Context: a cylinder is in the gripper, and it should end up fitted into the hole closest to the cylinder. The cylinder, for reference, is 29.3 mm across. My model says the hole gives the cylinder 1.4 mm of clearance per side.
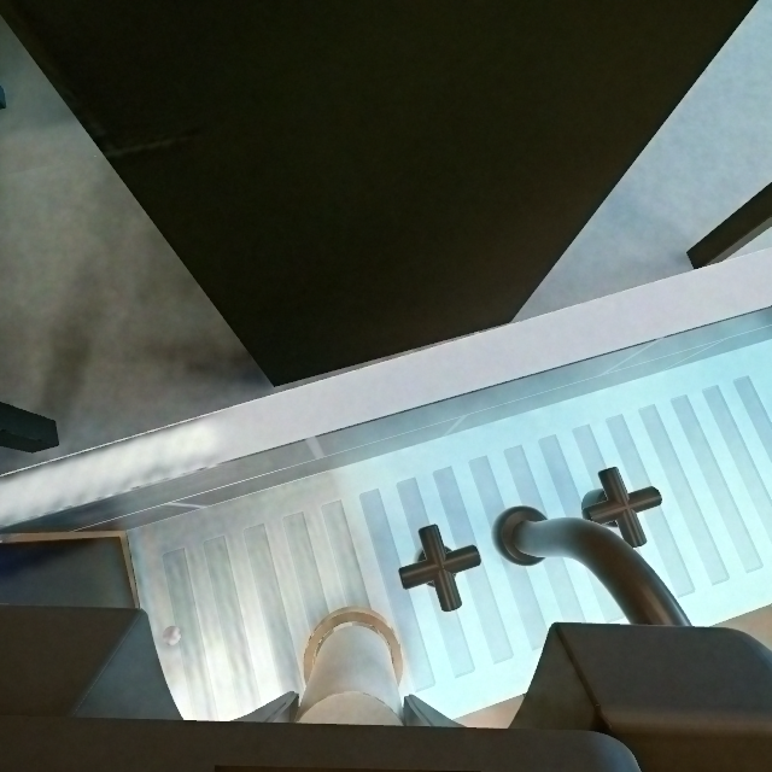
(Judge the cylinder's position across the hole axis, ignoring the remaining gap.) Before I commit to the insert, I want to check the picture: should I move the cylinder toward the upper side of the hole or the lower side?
Move it toward the lower side in the picture.

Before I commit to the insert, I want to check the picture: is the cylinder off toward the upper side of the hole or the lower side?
It's off toward the upper side in the picture.

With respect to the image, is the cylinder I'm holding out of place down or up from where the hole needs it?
up
